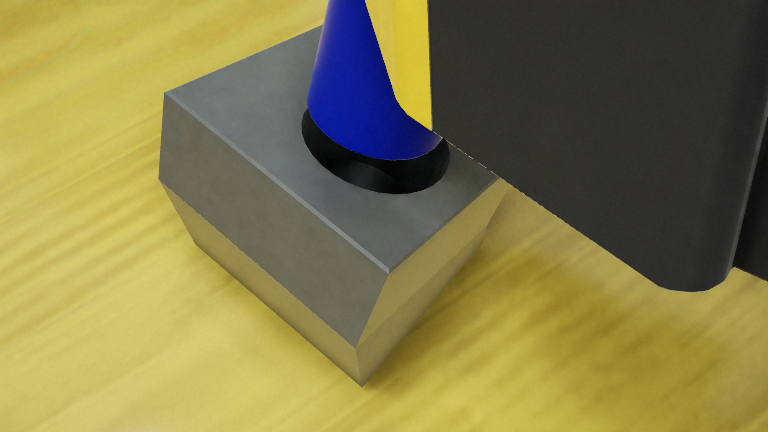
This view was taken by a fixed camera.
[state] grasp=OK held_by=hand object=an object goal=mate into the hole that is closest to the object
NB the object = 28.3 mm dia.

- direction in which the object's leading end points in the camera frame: [-0.25, 0.68, 0.69]
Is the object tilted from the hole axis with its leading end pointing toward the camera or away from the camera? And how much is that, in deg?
toward, 1°
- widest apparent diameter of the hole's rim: 153 px
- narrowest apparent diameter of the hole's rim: 96 px
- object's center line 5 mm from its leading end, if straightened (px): (382, 94)
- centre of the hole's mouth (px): (377, 138)
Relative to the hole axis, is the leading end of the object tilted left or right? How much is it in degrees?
right, 1°
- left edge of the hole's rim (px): (304, 112)
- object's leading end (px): (375, 114)
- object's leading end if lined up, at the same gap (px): (383, 120)
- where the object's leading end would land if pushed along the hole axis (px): (369, 132)
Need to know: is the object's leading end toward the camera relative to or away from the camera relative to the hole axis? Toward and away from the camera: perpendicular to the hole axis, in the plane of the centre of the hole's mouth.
away
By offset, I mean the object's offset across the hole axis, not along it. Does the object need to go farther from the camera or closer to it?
Closer to the camera, by 0.9 mm.
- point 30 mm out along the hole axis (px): (421, 12)
